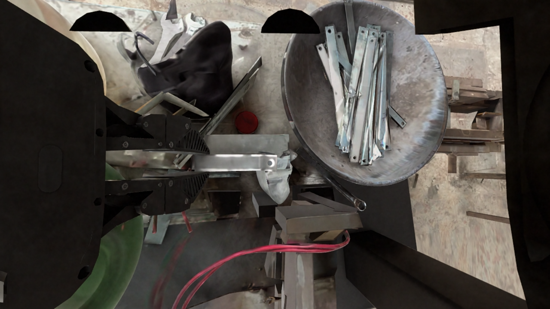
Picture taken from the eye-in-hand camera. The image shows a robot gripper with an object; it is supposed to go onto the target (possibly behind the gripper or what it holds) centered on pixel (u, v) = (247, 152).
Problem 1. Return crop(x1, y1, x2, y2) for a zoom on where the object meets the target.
crop(80, 30, 320, 270)
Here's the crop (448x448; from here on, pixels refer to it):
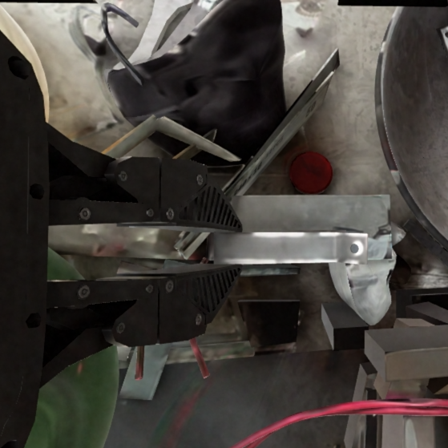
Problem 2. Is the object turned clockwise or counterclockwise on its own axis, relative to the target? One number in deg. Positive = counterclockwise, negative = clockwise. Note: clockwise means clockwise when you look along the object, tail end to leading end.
-1
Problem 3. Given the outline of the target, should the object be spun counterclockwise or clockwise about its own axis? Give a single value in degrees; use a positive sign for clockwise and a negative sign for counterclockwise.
-1
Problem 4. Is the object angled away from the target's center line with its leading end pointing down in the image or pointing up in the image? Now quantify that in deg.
7 deg up
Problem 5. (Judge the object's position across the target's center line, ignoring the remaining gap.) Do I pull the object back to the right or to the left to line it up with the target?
right
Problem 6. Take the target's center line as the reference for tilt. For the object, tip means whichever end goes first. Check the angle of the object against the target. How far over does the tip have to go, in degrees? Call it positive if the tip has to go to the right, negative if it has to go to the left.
+10°
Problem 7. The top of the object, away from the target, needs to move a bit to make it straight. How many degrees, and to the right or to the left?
10° to the left
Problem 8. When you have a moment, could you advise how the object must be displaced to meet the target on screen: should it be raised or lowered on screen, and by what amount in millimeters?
Raised, 12 mm
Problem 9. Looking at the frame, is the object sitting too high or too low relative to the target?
Too low
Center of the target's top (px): x=313, y=228
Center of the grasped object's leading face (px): x=285, y=242
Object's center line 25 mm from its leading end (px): x=291, y=244
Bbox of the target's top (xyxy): [228, 194, 393, 266]
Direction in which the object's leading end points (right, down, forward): [-0.35, -0.04, 0.94]
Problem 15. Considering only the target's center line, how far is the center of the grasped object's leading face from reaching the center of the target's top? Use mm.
Unclear when looking along the axis: roughly 0 to 22 mm. A look from the side would help.
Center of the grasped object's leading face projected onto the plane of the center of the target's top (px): x=286, y=243
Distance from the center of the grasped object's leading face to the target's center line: 24 mm
